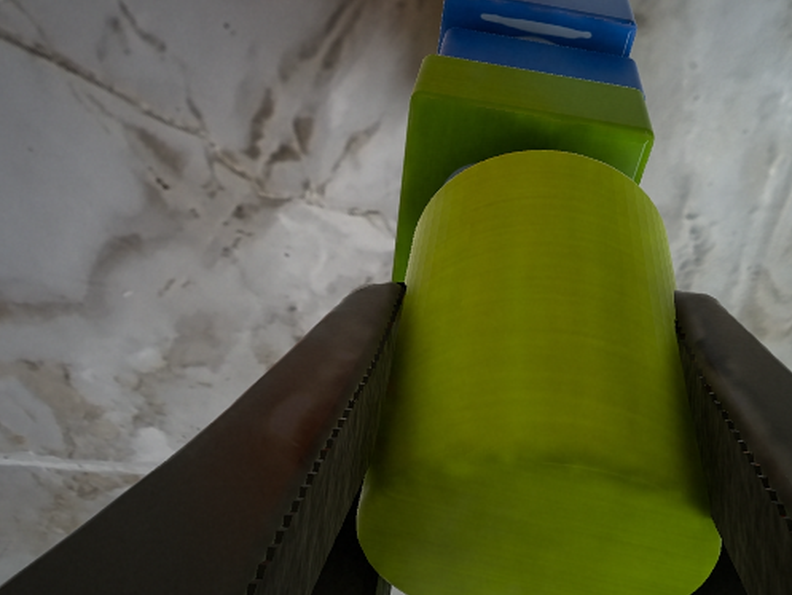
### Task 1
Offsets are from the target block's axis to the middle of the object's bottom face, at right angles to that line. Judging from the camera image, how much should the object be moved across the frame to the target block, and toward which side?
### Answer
3.3 mm toward the left
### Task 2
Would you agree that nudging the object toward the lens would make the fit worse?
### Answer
Yes
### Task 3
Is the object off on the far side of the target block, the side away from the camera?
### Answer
No
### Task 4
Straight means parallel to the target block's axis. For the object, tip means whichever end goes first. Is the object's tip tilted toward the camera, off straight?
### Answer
Yes.
